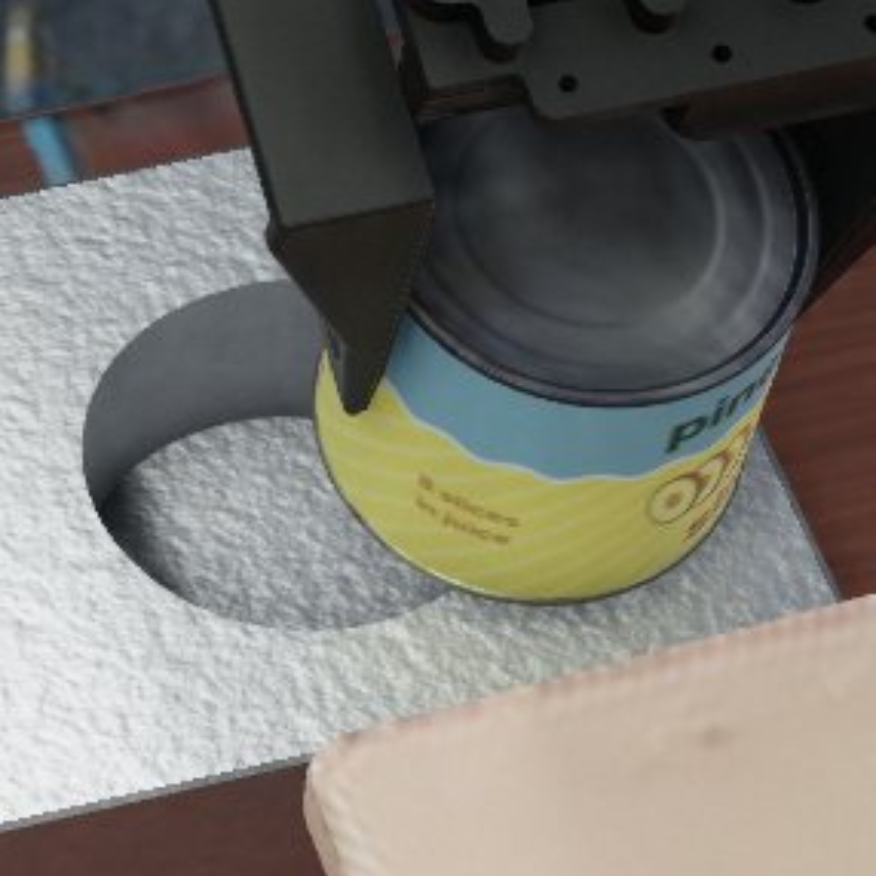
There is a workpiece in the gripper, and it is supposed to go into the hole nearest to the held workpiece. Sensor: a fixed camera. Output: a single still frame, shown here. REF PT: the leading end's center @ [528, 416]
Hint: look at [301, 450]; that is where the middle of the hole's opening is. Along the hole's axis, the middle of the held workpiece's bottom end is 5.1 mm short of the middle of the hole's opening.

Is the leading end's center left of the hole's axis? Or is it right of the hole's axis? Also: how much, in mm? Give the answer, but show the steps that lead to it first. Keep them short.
Leading end at [528, 416], hole at [301, 450]
Gap along the axis ≈ 5.1 mm
Pushed straight in, it lands at [525, 438]
Its miss has a component of 220.1 px right
Scale that way ≈ 6.76 px/mm
Offset = 220.1 / 6.76 = 32.6 mm
Answer: 32.6 mm right
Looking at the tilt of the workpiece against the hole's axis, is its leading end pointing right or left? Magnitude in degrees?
3° left
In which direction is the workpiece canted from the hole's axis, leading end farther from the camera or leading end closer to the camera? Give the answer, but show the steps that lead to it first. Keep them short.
Leading end at [528, 416]
50 mm back along its center line: [582, 228]
If it were straight, that would be at [566, 193]
The difference has a component of 30.5 px closer to the camera
At about 5.46 px/mm, that's 30.5 / 5.46 = 5.6 mm
Its top leans asin(5.6 / 50) = 6° that way, so its leading end points farther from the camera
Answer: Farther
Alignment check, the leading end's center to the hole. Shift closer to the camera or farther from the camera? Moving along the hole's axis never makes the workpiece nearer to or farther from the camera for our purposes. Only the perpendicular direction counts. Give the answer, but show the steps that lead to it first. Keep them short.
Leading end at [528, 416], hole at [301, 450]
Gap along the axis ≈ 5.1 mm
Pushed straight in, it lands at [525, 438]
Its miss has a component of 41.0 px farther from the camera
Scale that way ≈ 5.3 px/mm
Offset = 41.0 / 5.3 = 7.7 mm
Answer: Closer
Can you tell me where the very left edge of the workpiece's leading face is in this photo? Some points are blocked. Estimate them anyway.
[312, 382]
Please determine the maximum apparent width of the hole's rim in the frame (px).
442
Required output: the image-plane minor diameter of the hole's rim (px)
349
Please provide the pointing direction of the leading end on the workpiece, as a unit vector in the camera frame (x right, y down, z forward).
[-0.03, 0.46, 0.89]
